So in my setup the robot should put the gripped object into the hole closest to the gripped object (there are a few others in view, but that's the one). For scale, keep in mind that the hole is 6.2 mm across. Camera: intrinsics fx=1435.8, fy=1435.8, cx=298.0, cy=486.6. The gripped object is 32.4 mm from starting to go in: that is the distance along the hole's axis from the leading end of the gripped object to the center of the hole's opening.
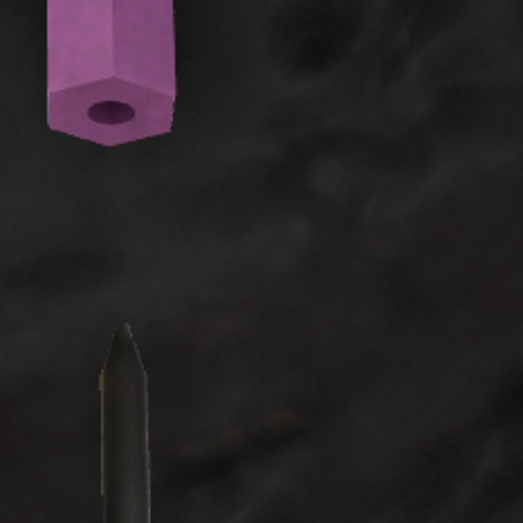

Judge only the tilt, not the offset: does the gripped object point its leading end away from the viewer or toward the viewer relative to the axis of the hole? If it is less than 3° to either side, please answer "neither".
Away

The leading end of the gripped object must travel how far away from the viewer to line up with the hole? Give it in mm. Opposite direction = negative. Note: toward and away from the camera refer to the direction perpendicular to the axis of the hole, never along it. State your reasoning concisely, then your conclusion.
Leading end at [122, 325], hole at [111, 113]
Gap along the axis ≈ 32.4 mm
Pushed straight in, it lands at [116, 81]
Its miss has a component of 32.0 px toward the viewer
Scale that way ≈ 3.98 px/mm
Offset = 32.0 / 3.98 = 8.0 mm
=> 8.0
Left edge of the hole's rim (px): [87, 112]
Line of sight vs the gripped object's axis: 59°
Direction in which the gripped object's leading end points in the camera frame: [-0.07, -0.91, 0.42]
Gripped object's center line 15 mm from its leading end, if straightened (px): [125, 446]
